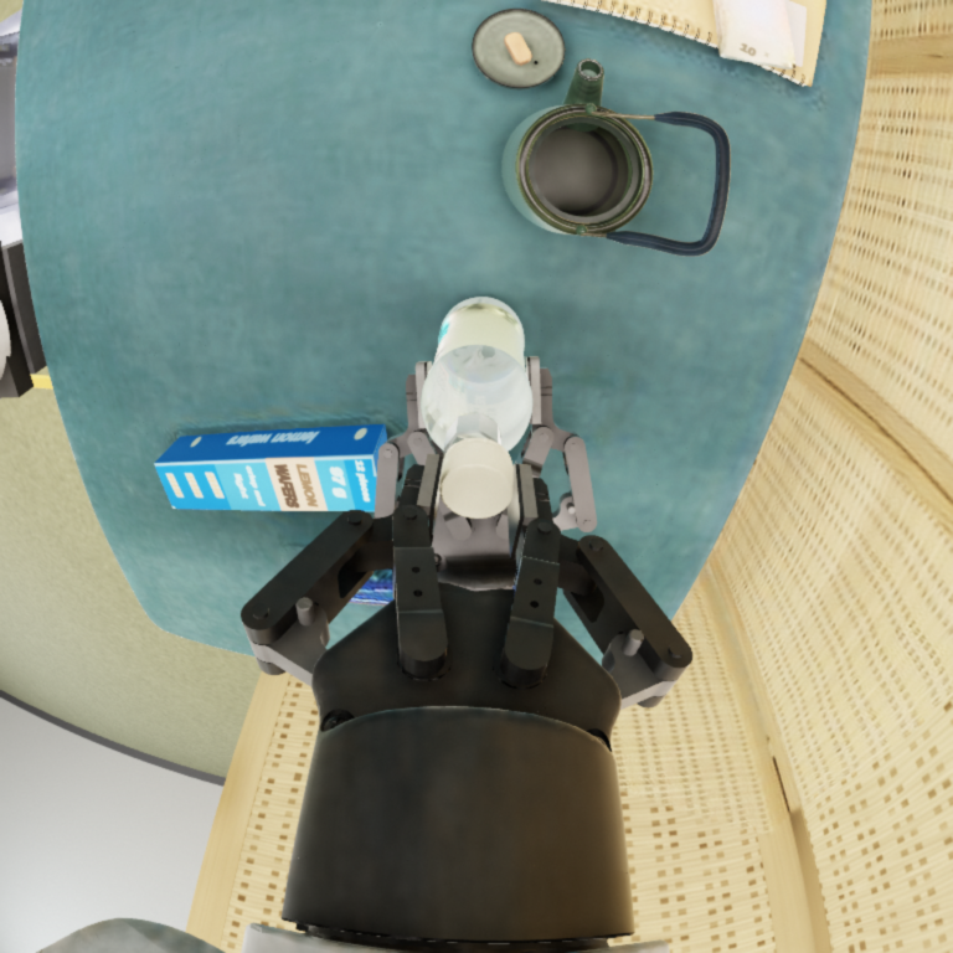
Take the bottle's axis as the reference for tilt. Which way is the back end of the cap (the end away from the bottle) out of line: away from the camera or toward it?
Away from the camera

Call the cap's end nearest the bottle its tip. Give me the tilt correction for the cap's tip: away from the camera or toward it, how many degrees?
Away from the camera, 5°

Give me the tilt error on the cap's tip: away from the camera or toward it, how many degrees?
Toward the camera, 5°

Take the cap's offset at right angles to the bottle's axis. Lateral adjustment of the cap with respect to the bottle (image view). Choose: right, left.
Left

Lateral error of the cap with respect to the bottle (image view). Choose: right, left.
Right

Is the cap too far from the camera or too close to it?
Too far from the camera, by 3 mm.
